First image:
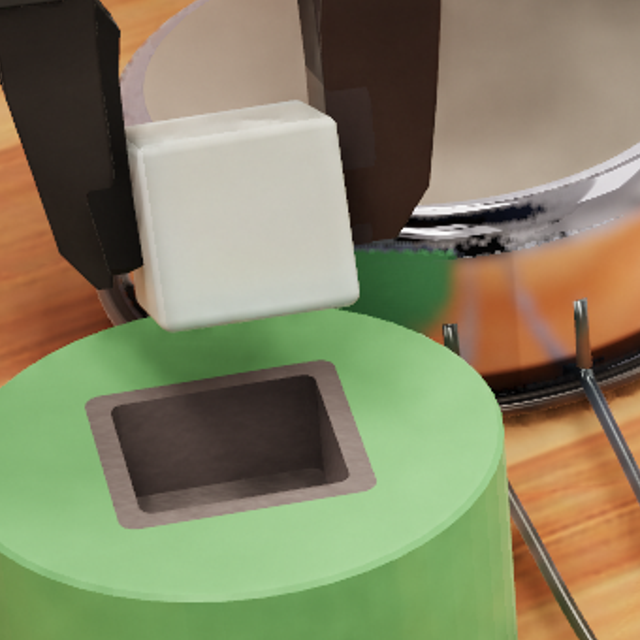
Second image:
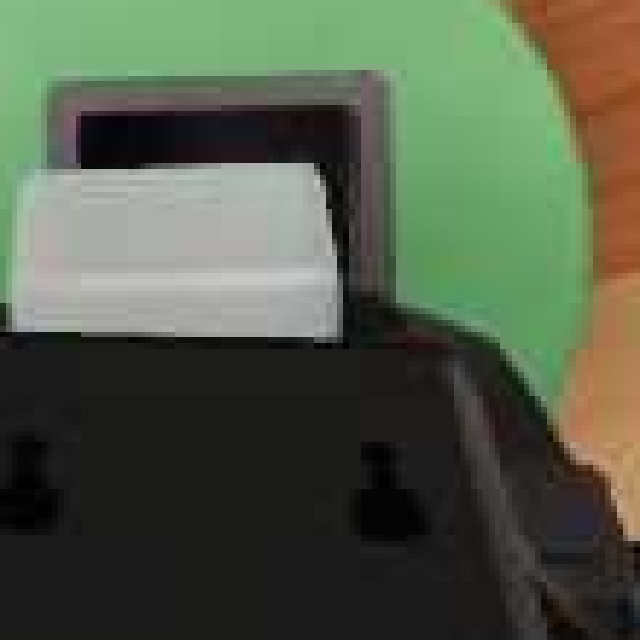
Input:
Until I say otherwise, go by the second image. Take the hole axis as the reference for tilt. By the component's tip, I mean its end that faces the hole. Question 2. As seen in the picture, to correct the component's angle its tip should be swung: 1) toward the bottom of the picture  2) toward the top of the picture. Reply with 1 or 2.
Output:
1
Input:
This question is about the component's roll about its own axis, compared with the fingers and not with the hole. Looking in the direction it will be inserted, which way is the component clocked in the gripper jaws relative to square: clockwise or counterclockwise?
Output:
Counterclockwise
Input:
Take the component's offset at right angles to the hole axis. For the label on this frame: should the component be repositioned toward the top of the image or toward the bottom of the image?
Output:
Top
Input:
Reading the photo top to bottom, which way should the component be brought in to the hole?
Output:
Toward the top
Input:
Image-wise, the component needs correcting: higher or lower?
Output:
Higher
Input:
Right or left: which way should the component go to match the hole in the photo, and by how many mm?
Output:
Right, 4.4 mm
